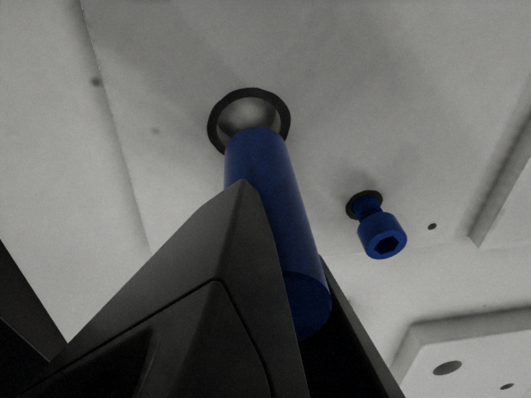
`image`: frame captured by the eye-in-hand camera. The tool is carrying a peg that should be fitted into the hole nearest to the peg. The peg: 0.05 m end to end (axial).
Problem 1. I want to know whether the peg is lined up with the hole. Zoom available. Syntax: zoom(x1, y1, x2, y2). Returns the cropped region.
zoom(160, 70, 330, 240)
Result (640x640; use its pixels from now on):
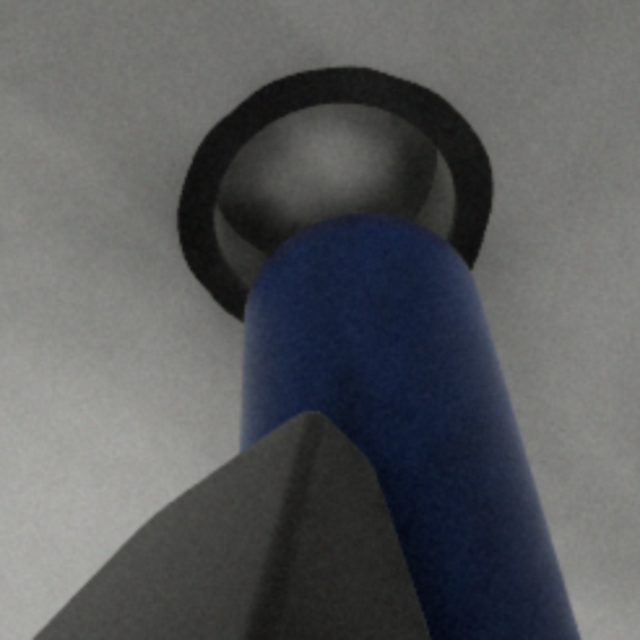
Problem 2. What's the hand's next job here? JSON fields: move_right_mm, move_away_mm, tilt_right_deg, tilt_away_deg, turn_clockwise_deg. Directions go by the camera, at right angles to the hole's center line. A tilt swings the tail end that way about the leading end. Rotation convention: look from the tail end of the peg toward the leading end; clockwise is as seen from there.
{"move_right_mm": -0.1, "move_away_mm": -3.2, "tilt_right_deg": 3, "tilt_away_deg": 7, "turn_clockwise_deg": 0}
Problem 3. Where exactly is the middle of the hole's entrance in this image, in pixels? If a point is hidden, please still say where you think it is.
(336, 218)
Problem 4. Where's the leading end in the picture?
(363, 322)
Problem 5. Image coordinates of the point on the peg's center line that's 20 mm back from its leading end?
(384, 487)
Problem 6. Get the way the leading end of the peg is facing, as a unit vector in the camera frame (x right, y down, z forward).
[-0.08, -0.55, 0.83]
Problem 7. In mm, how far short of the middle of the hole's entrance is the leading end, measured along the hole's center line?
8.6 mm
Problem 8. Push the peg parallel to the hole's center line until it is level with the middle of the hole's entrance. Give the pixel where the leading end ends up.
(347, 256)
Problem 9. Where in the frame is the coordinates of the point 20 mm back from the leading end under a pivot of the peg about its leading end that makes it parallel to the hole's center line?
(411, 516)
